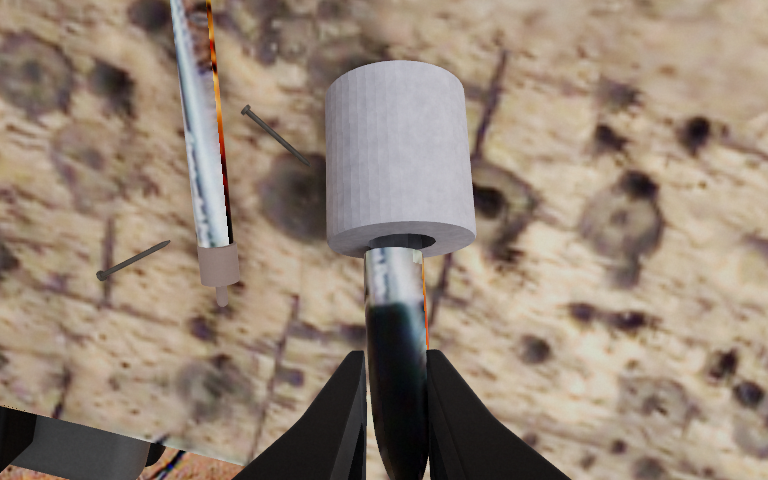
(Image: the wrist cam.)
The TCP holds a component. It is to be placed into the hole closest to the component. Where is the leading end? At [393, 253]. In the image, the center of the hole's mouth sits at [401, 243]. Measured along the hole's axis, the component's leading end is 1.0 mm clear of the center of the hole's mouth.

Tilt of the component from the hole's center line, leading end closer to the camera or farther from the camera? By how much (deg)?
1° closer
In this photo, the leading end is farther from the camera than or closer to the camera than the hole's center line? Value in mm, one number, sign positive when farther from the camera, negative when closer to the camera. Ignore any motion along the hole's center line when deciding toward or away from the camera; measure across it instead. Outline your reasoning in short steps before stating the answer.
Leading end at [393, 253], hole at [401, 243]
Gap along the axis ≈ 1.0 mm
Pushed straight in, it lands at [393, 248]
Its miss has a component of 5.5 px farther from the camera
Scale that way ≈ 1.14 px/mm
Offset = 5.5 / 1.14 = 4.8 mm
So: 4.8
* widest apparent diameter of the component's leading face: 59 px
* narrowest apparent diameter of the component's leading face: 13 px
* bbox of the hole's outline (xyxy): [367, 233, 435, 251]
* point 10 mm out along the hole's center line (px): [403, 288]
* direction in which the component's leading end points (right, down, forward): [-0.03, -0.97, 0.25]
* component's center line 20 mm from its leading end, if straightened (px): [397, 342]
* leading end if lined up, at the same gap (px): [401, 247]
